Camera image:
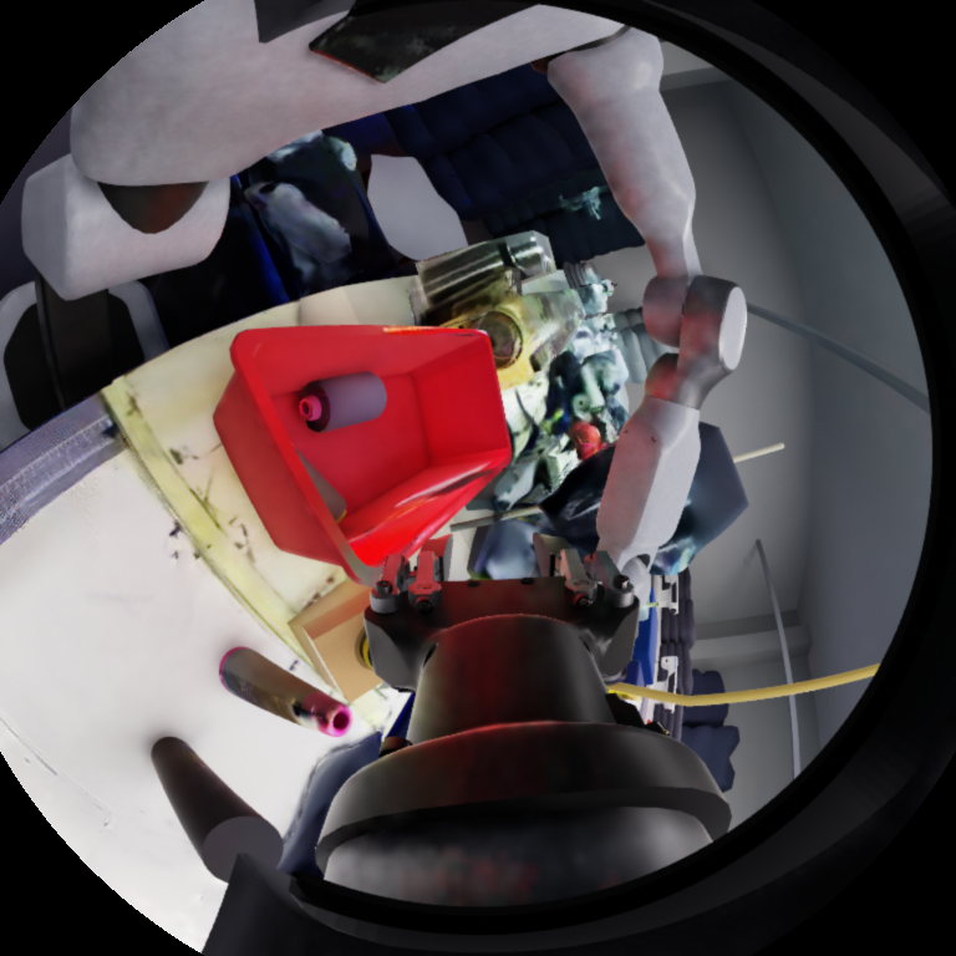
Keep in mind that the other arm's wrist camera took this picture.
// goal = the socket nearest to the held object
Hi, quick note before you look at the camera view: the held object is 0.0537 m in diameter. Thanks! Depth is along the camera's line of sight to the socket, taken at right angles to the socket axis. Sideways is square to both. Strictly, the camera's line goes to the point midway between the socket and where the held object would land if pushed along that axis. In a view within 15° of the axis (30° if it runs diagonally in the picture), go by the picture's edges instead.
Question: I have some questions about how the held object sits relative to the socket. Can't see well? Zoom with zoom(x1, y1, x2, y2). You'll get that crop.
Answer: zoom(300, 560, 430, 690)
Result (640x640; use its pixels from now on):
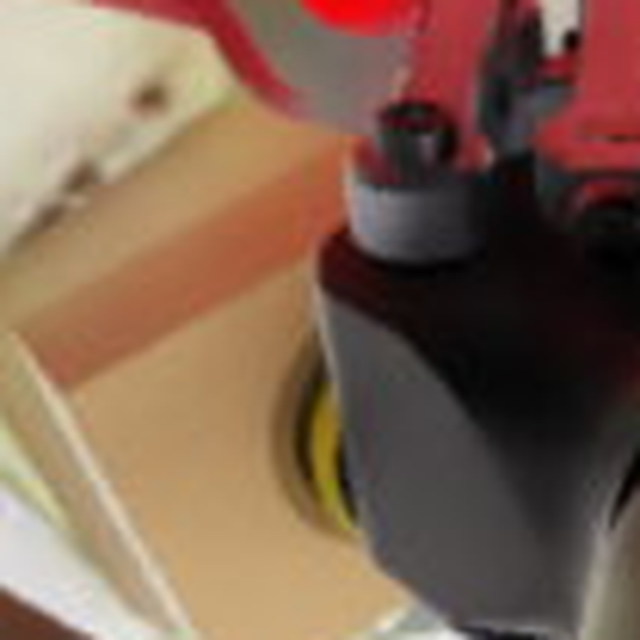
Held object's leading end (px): x=419, y=430
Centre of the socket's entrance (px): x=406, y=415
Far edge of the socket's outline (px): x=479, y=475
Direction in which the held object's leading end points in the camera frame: [-0.73, 0.04, 0.68]
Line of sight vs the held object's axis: 38°
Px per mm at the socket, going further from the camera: 3.6
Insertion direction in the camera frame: [-0.68, -0.07, 0.73]
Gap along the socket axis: 7.0 mm
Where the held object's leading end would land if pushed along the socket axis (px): x=403, y=417
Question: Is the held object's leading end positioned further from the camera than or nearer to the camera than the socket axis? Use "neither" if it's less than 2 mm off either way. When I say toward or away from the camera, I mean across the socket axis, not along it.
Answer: neither
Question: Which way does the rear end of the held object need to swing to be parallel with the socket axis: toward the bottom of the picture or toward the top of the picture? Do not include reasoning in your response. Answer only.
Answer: Down
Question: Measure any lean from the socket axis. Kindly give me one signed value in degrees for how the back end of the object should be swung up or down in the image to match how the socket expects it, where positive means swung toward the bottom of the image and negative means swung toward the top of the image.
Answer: +7°
